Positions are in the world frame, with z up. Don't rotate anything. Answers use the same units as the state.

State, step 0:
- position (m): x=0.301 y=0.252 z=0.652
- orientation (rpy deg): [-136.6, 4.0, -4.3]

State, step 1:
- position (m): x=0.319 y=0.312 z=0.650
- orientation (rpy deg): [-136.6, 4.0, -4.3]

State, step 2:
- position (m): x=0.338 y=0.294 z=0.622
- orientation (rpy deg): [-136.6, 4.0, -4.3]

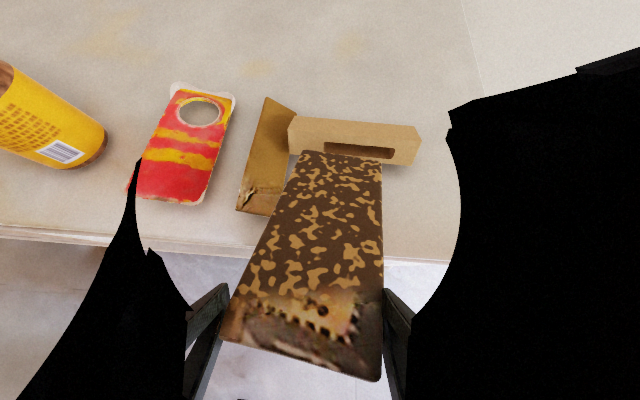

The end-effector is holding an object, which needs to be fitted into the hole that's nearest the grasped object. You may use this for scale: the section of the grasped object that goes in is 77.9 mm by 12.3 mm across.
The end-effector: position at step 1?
x=0.319 y=0.312 z=0.650
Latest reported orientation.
[-136.6, 4.0, -4.3]
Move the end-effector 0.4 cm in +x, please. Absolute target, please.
x=0.342 y=0.294 z=0.622
